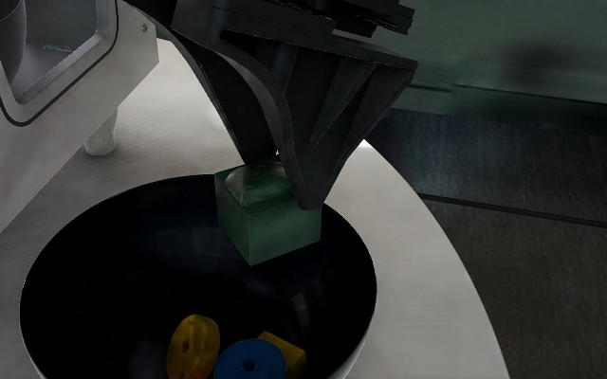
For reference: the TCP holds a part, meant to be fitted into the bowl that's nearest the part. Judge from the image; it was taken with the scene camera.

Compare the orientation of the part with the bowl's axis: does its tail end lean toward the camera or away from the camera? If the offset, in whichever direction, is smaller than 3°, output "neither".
neither
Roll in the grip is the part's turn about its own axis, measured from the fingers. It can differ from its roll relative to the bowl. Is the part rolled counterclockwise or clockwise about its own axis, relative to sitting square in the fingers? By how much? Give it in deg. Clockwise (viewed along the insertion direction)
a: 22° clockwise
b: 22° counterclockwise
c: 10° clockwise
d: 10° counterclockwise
c
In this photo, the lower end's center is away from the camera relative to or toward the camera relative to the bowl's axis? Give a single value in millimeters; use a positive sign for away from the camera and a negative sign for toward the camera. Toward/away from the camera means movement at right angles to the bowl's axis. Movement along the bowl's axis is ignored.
4.2
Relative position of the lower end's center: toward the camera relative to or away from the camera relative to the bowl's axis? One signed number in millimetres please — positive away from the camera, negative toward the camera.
4.2
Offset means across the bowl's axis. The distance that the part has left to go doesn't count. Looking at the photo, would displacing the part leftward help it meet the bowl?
Yes
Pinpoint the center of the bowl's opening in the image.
(204, 272)
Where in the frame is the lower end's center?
(268, 231)
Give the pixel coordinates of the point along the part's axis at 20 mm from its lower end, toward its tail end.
(267, 199)
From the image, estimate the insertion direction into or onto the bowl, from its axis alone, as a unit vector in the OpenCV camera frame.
[-0.03, 0.81, 0.59]
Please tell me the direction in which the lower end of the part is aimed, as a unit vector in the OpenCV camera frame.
[-0.02, 0.81, 0.59]
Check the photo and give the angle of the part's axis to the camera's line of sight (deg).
50°
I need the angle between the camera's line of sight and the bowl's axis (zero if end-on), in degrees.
47°
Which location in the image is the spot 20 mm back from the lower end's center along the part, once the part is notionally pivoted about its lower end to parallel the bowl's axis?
(268, 199)
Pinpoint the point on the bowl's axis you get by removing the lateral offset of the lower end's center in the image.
(201, 240)
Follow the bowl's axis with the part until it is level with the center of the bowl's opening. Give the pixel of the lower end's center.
(268, 262)
